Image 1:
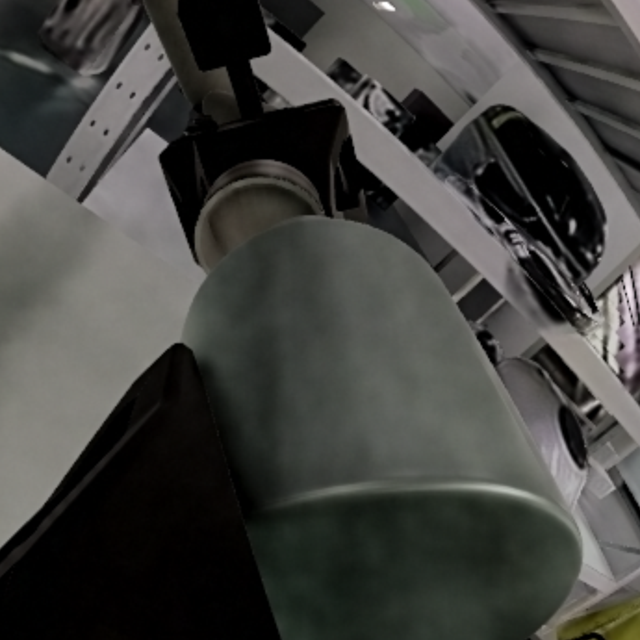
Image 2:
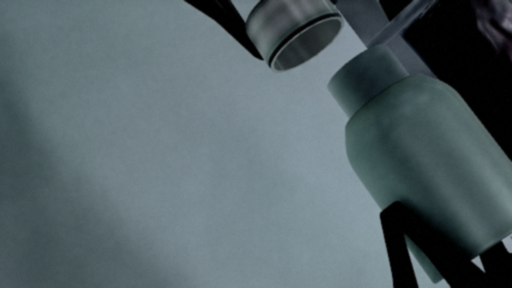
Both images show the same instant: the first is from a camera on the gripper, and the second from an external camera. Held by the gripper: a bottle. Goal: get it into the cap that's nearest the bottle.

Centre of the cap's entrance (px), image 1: [261, 242]
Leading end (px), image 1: [308, 274]
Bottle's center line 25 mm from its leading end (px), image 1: [314, 311]
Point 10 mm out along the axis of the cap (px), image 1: [261, 252]
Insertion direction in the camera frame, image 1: [-0.02, -0.52, 0.85]
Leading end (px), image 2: [357, 67]
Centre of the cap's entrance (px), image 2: [307, 45]
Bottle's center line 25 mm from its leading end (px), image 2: [382, 101]
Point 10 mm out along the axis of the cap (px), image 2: [317, 58]
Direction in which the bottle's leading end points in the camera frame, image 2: [-0.54, -0.80, 0.27]
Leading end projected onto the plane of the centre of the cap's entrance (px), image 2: [331, 30]
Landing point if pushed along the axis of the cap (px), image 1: [304, 242]
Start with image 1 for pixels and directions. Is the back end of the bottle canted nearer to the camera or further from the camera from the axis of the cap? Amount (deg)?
0°
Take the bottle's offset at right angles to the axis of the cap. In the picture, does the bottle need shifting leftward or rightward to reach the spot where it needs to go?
It needs shifting leftward.
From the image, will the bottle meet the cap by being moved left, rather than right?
Yes
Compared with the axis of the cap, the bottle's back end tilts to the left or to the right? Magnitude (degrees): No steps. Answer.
Right, 1°
